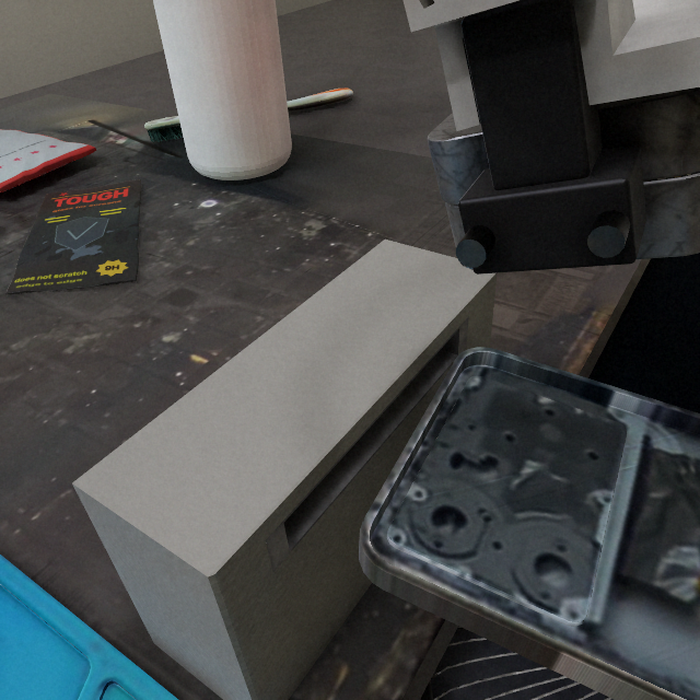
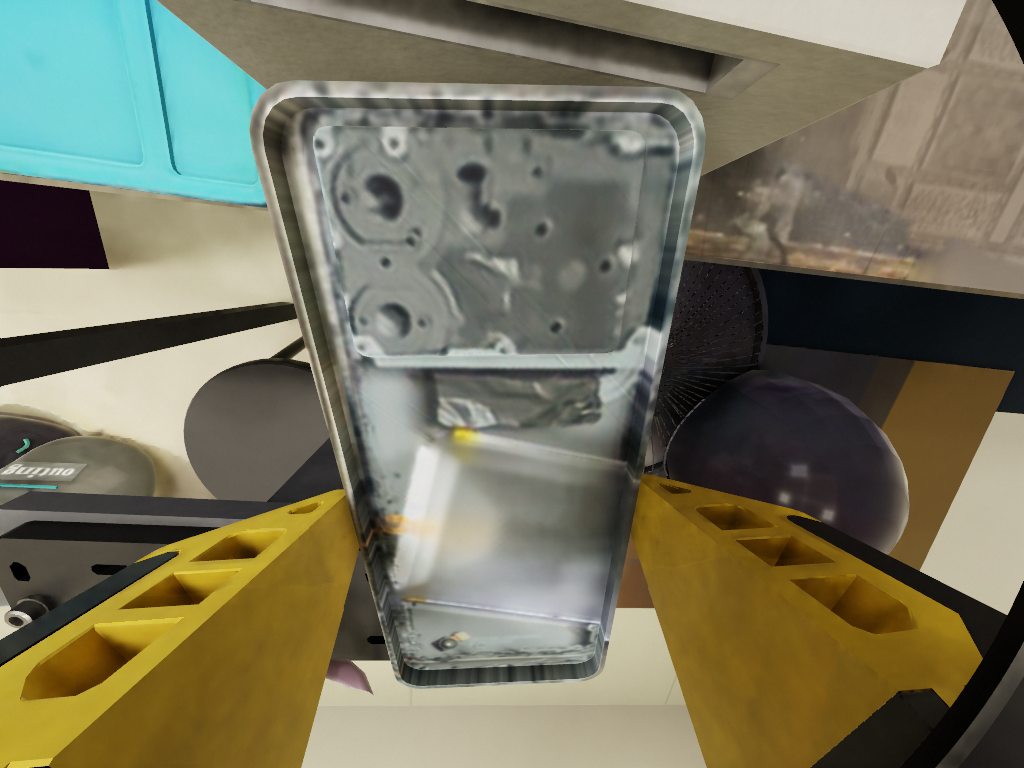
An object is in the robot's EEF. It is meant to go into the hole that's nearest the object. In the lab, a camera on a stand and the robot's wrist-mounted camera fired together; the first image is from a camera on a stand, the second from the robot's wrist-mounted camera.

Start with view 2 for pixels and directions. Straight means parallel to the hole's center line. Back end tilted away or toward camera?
away
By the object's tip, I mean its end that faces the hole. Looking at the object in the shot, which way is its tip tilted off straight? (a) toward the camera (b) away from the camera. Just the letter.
a
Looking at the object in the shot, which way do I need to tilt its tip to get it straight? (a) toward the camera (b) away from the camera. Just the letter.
b
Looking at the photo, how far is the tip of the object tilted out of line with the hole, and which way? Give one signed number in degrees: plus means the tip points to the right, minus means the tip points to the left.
-8°
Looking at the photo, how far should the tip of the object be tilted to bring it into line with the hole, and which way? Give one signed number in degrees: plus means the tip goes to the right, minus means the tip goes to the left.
8°
